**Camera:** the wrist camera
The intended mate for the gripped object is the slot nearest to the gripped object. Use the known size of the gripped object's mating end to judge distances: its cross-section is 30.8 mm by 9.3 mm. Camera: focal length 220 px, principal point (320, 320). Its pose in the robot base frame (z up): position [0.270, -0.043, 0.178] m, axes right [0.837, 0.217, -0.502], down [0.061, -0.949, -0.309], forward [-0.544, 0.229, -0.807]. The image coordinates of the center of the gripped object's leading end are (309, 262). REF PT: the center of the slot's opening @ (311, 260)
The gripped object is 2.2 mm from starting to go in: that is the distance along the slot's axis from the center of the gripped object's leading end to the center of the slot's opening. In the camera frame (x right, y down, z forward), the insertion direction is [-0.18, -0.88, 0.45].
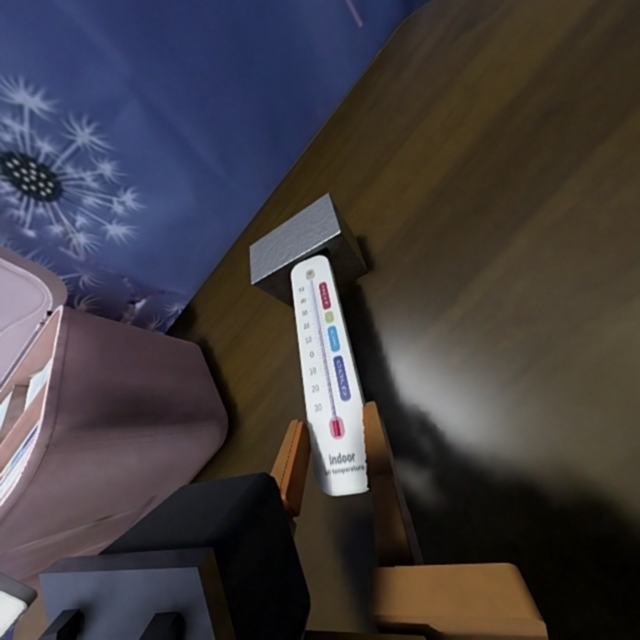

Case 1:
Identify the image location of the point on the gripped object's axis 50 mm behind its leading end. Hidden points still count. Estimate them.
(319, 316)
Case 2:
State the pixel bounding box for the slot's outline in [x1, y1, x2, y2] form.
[292, 247, 331, 271]
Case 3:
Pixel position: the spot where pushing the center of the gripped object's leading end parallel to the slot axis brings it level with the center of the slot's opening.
(309, 260)
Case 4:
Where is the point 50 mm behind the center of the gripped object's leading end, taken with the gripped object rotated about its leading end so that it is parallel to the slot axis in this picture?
(321, 318)
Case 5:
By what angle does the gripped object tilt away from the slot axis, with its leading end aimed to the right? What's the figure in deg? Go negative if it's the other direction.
1
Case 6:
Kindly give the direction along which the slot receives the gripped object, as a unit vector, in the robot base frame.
[-0.44, 0.90, 0.00]
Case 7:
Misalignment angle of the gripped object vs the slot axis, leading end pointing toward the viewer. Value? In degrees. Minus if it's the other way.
-4
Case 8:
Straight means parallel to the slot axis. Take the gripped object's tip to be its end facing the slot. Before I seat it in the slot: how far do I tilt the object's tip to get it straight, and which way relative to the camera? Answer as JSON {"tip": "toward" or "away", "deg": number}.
{"tip": "toward", "deg": 4}
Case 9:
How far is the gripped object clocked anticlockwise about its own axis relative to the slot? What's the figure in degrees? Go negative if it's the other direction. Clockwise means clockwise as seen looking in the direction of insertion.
-10
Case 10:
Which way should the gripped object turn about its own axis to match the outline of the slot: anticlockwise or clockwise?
anticlockwise
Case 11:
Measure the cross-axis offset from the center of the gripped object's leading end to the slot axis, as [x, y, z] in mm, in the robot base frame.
[1.4, 0.7, -0.9]
